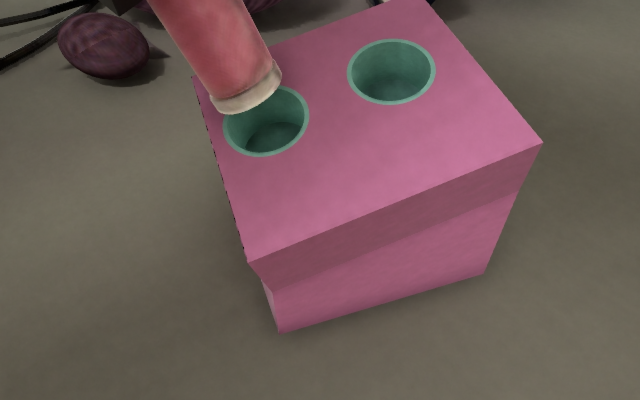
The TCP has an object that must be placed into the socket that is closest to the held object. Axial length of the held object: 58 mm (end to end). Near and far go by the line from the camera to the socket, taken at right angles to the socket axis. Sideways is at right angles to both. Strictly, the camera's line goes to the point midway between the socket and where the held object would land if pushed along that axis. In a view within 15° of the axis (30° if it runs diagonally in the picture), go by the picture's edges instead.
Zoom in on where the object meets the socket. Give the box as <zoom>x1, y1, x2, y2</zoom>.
<zoom>120, 0, 370, 250</zoom>
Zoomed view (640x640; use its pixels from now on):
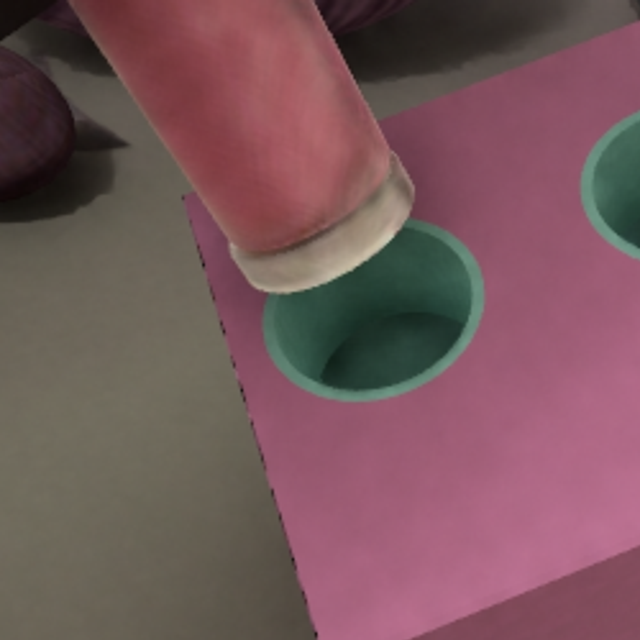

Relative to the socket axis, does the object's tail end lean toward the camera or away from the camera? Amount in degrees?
away, 21°

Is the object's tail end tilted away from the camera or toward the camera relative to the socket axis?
away

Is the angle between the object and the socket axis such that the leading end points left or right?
right

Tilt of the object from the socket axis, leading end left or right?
right

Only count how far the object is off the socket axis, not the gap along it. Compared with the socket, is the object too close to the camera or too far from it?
Too far

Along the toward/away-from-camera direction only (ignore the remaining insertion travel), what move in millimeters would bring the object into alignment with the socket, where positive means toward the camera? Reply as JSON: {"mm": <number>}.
{"mm": 6.0}

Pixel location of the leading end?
(331, 234)

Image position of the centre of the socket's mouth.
(372, 304)

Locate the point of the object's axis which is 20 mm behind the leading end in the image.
(229, 63)

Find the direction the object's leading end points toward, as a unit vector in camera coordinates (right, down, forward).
[0.39, 0.67, 0.64]

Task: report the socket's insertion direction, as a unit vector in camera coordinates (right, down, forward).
[0.15, 0.48, 0.87]

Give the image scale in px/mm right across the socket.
9.1

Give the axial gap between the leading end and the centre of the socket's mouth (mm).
6.0 mm

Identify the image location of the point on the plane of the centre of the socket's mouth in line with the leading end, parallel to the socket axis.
(347, 271)

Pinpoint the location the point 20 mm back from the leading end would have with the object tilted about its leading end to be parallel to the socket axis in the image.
(269, 84)

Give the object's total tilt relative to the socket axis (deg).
22°
